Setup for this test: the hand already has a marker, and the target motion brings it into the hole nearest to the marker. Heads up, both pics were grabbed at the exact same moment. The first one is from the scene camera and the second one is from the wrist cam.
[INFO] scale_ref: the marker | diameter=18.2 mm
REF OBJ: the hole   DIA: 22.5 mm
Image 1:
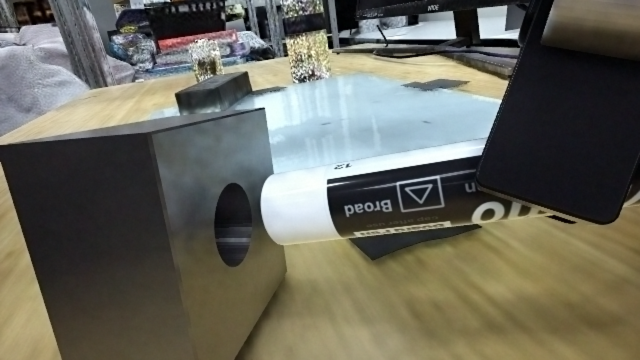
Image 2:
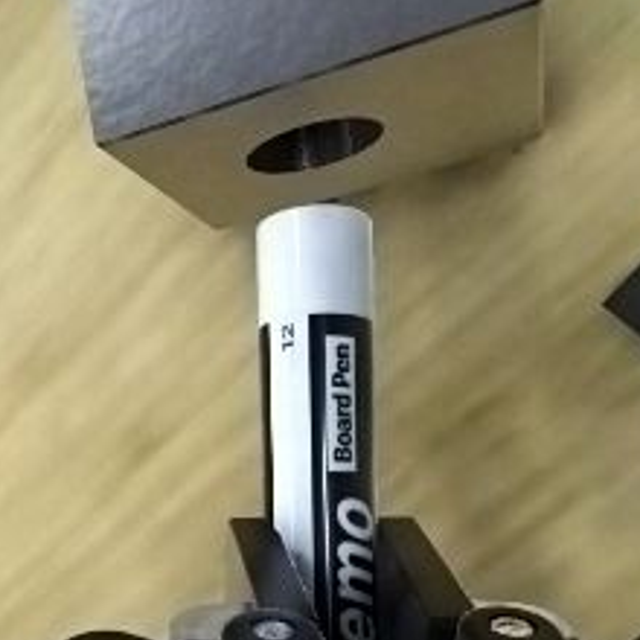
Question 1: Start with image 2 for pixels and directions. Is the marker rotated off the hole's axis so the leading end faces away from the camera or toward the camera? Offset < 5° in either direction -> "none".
away
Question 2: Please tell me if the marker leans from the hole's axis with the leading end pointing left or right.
right
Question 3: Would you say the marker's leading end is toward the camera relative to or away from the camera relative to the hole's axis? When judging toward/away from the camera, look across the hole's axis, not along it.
toward
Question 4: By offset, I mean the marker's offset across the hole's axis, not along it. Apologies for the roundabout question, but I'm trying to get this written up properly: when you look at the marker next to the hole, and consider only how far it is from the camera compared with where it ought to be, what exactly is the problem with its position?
It's too close to the camera
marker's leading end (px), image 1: (278, 209)
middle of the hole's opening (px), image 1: (235, 224)
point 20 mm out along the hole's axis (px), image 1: (306, 222)
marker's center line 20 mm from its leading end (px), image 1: (352, 198)
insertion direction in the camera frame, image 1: [-0.97, 0.05, 0.23]
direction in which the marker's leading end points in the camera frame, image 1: [-0.91, 0.15, 0.38]
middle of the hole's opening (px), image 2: (314, 147)
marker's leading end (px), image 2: (313, 224)
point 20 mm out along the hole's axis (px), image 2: (335, 267)
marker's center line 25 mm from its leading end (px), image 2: (316, 377)
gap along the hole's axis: 13.4 mm
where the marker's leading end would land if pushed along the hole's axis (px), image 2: (298, 142)
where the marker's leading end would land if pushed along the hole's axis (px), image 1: (229, 210)
